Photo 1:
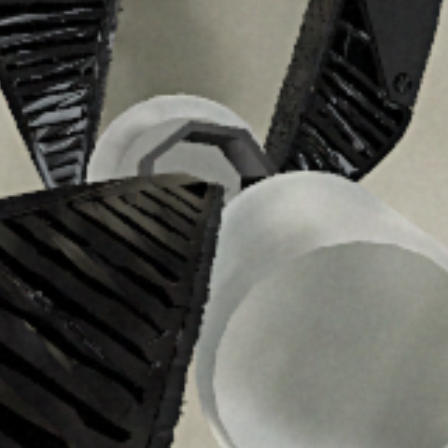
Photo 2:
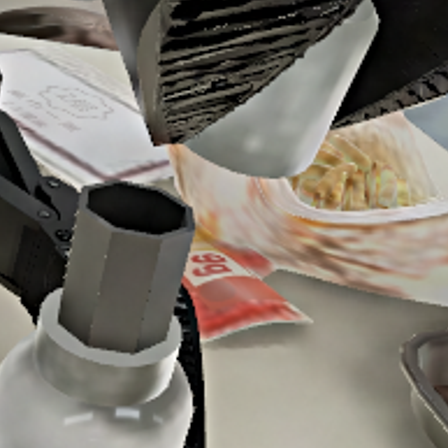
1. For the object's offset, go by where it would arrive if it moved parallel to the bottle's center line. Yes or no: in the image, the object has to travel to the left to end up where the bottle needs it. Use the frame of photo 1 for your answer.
Yes
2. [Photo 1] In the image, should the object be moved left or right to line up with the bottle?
Left
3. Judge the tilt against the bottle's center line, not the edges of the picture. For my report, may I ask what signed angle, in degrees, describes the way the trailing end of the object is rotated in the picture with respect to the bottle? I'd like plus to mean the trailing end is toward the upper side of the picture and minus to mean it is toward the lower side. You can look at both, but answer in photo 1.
-10.2°
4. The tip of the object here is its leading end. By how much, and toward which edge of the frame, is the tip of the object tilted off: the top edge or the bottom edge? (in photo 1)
10.2° toward the top edge
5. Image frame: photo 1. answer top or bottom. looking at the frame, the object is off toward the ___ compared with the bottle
bottom
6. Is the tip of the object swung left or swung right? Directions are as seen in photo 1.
It's swung right.
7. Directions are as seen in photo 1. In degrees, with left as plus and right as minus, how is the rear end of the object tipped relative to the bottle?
+7.0°
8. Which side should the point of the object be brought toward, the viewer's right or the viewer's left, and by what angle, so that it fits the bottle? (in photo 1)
The viewer's left, 7.0°
